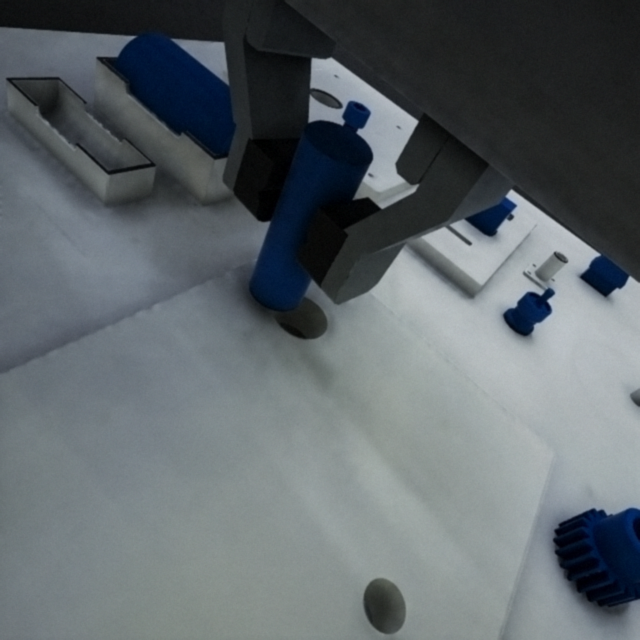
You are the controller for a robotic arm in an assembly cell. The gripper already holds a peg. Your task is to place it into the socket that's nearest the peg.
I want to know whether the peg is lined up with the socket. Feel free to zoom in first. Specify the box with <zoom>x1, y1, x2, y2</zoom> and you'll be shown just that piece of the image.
<zoom>160, 120, 430, 390</zoom>
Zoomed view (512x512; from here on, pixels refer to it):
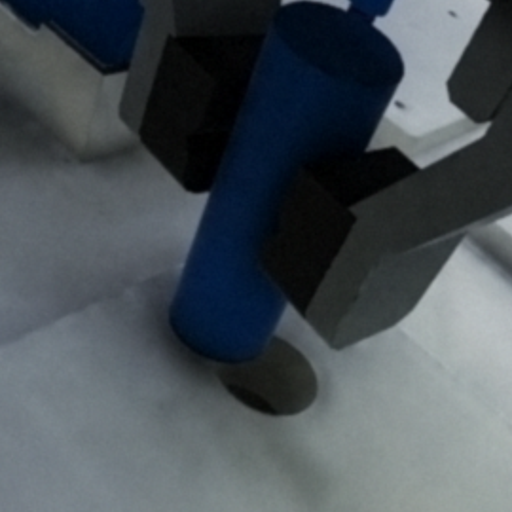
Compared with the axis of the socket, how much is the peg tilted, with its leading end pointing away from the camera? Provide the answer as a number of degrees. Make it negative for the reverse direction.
4
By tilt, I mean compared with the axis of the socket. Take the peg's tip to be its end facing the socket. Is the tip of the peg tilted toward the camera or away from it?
away
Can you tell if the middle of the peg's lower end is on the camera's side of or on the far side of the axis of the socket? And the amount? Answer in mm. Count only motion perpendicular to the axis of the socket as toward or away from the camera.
far side, 3 mm
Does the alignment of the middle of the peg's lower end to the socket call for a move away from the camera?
no
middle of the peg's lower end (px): (219, 324)
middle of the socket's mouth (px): (266, 370)
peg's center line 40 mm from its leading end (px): (314, 104)
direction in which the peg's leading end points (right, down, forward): [-0.35, 0.61, 0.71]
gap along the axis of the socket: 1 mm
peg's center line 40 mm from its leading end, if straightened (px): (326, 99)
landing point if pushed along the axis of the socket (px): (216, 330)
